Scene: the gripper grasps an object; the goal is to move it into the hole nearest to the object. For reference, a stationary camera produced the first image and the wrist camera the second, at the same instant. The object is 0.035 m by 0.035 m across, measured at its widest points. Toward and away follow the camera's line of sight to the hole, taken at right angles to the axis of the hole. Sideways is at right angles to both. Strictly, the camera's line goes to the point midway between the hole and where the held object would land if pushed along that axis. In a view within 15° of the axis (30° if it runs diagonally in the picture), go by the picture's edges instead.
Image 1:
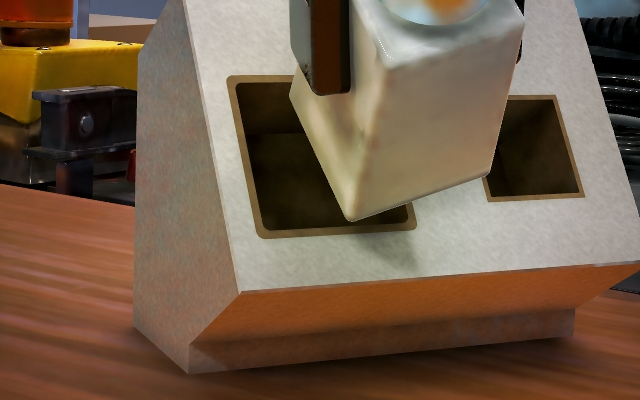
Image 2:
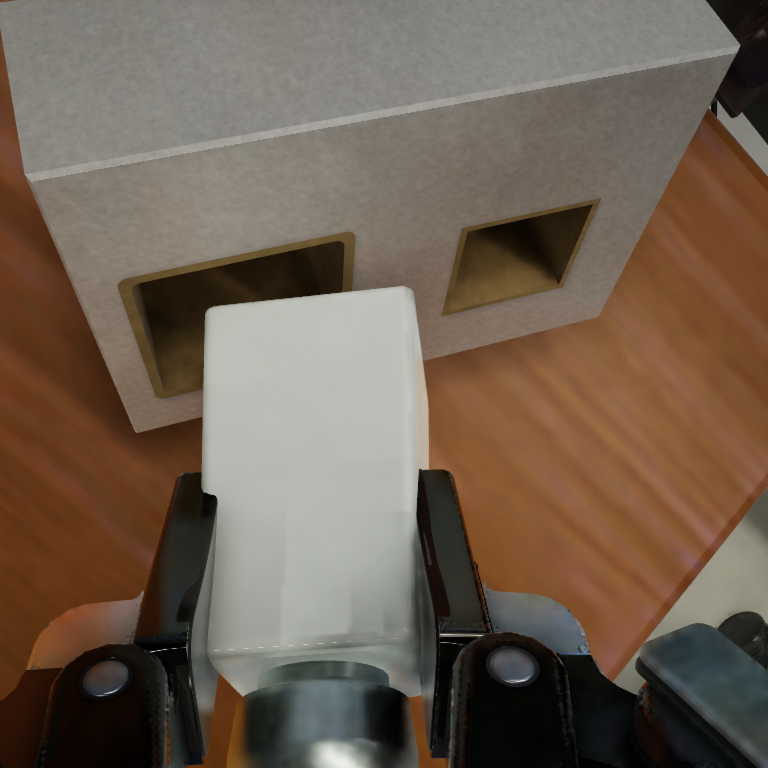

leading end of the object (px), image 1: (388, 135)
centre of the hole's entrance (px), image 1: (322, 153)
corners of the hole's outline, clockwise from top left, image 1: (234, 82), (375, 81), (409, 222), (264, 231)
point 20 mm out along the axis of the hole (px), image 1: (357, 114)
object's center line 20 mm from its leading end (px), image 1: (400, 88)
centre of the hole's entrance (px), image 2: (248, 322)
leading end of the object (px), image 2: (325, 356)
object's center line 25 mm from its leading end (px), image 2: (324, 477)
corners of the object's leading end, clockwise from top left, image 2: (203, 304), (412, 281), (428, 400), (254, 417)
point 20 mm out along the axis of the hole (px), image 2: (275, 415)
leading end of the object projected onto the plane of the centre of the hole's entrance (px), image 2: (309, 310)
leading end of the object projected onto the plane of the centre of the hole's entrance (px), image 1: (369, 154)

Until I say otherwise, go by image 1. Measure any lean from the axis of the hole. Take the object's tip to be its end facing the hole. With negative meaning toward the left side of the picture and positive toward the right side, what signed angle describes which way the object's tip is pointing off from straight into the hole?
+15°

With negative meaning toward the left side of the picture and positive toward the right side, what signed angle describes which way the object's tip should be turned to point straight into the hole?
-15°

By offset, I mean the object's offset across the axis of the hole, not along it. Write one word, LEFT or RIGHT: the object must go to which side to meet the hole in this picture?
LEFT

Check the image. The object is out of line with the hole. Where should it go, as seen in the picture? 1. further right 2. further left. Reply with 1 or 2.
2

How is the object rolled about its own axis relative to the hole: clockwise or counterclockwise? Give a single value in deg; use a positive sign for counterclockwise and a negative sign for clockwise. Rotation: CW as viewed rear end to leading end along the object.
10

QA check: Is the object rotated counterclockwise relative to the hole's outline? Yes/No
Yes

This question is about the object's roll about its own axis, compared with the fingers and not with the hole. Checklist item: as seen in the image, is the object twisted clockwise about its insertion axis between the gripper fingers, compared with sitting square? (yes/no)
No

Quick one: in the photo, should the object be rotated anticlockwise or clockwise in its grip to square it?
It should be rotated clockwise in its grip.

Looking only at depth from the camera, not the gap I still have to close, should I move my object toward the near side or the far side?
Toward the near side.
